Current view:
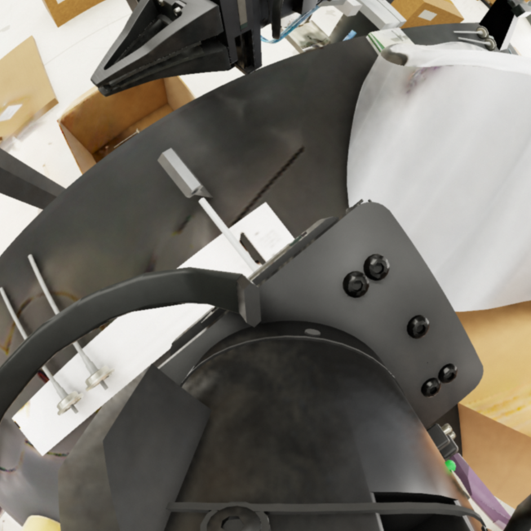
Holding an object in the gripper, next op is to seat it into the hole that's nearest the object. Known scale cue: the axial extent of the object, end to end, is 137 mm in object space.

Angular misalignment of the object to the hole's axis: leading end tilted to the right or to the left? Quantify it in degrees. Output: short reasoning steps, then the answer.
Leading end at [201, 200]
50 mm back along its center line: [249, 261]
If it were straight, that would be at [251, 261]
The difference has a component of 1.4 px to the left
At about 1.64 px/mm, that's 1.4 / 1.64 = 0.9 mm
Its back end leans asin(0.9 / 50) = 1° that way, so its leading end points to the right
Answer: 1 deg right
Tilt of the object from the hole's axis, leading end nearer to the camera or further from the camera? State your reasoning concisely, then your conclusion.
If it were straight, the object would be seen about 78° from end-on
It's seen about 64° from end-on
Its back end leans 78 - 64 = 14° nearer to the camera, so its leading end points further from the camera
Answer: further
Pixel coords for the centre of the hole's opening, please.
[195, 191]
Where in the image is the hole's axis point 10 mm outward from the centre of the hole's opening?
[204, 203]
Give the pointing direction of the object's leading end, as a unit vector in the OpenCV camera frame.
[-0.63, -0.77, 0.09]
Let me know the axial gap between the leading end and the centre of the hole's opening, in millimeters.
7.1
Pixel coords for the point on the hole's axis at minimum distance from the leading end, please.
[201, 199]
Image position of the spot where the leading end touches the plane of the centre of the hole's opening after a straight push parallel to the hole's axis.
[194, 191]
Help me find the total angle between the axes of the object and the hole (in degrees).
14
